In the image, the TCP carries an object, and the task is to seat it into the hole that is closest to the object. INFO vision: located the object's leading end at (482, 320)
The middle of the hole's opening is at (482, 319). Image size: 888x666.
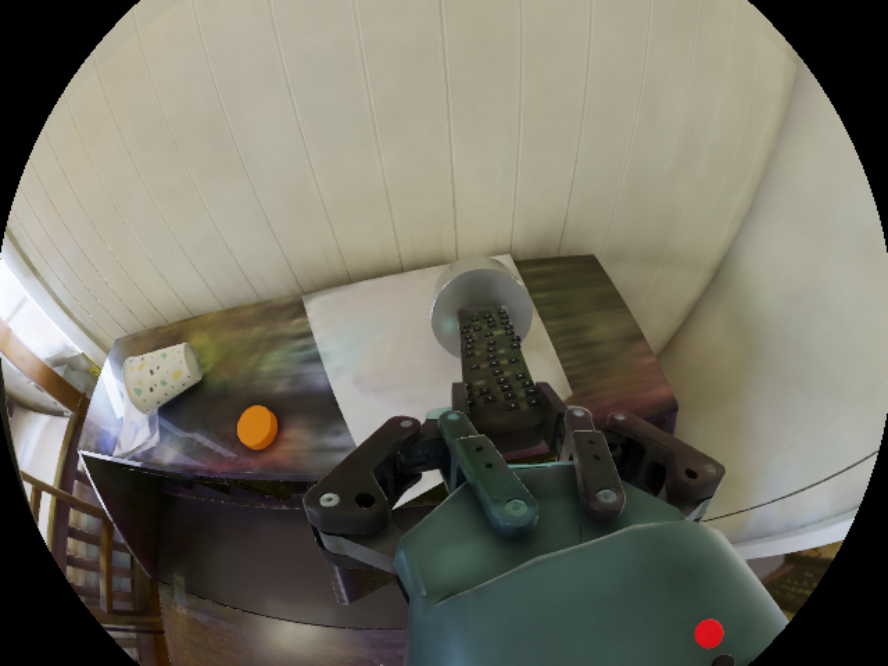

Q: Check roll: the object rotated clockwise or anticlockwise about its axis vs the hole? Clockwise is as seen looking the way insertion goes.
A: Anticlockwise
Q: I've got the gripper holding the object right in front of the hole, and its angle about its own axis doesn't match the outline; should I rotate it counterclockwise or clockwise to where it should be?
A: Rotate it 9.7° clockwise.
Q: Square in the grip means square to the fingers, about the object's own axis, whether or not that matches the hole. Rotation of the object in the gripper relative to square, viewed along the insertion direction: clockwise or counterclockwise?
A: Counterclockwise
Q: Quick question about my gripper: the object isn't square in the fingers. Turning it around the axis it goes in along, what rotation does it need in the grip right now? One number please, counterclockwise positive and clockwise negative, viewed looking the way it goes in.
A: -14.7°
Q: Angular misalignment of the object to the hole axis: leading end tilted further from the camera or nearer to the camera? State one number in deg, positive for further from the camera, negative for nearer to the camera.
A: 0.8
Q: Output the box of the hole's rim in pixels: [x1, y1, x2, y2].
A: [457, 305, 507, 332]
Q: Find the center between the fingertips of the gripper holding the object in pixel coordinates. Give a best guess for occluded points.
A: (498, 397)
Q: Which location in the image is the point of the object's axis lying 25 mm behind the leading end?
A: (485, 333)
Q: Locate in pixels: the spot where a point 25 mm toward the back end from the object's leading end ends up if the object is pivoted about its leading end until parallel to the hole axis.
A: (486, 333)
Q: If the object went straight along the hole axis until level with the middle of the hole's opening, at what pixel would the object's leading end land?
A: (482, 318)
